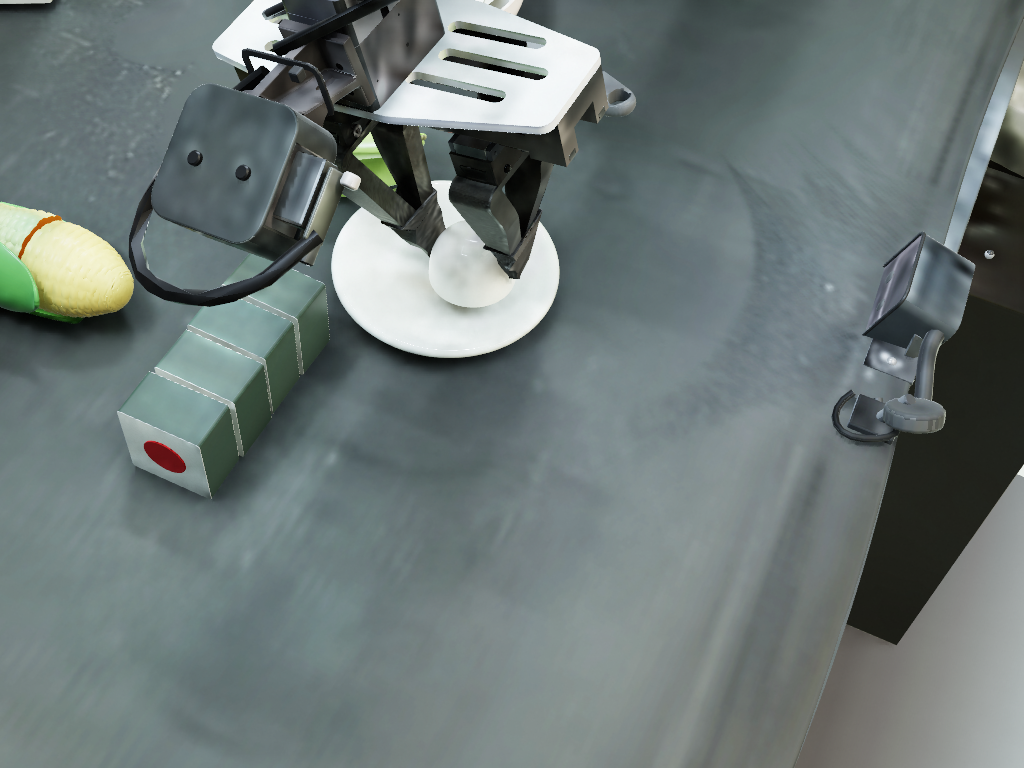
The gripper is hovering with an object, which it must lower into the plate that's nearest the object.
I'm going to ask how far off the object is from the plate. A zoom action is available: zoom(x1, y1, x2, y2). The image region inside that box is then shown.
zoom(200, 30, 710, 540)
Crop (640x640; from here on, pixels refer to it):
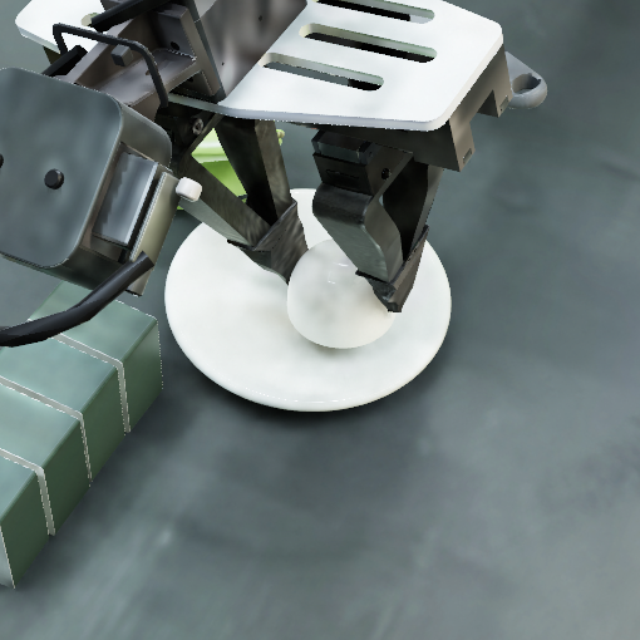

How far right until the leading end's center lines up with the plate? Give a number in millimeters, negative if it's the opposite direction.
-11

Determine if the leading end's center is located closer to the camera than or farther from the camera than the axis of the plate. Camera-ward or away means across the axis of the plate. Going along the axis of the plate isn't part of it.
Closer

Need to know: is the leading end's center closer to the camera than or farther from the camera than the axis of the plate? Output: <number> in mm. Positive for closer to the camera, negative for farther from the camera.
7

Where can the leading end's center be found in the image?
(341, 307)

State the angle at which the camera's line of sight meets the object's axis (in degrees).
41

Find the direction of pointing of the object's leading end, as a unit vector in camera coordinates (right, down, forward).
[-0.04, 0.60, 0.80]

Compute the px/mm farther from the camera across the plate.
2.2

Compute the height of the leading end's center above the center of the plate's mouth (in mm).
1

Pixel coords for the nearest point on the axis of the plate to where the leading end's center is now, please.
(310, 290)

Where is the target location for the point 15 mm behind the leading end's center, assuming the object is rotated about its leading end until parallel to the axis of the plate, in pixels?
(343, 279)
